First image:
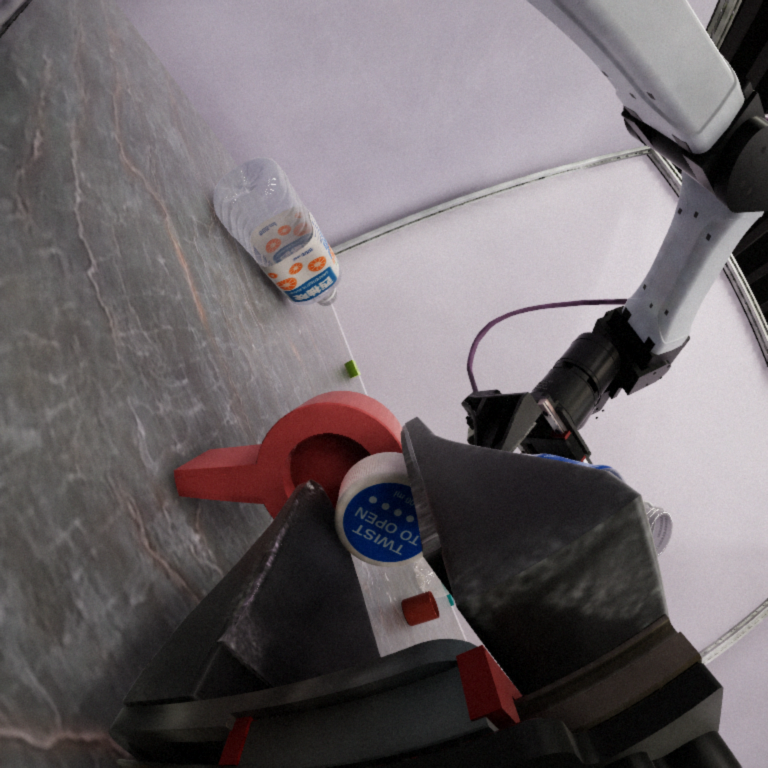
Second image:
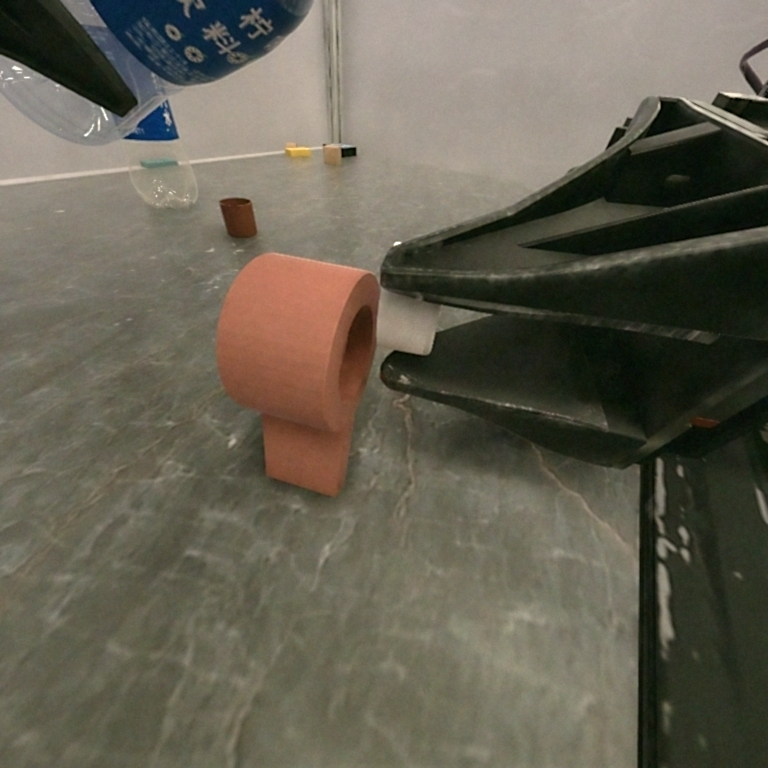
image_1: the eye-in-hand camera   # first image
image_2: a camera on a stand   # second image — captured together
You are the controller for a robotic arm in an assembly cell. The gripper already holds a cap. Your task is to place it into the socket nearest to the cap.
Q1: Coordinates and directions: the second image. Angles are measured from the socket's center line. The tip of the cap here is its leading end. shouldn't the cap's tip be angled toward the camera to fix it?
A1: no
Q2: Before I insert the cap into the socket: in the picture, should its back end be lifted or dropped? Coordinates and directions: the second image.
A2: Dropped
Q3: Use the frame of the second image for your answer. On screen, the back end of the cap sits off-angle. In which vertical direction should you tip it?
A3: Down
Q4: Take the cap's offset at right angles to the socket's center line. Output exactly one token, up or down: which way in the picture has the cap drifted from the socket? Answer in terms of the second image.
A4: up
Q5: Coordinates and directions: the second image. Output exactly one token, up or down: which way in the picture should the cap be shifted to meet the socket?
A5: down
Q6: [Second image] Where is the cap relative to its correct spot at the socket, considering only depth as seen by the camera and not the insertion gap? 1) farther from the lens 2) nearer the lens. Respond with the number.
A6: 2
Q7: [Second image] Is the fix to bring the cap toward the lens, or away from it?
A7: Away from the lens, 0.7 mm.
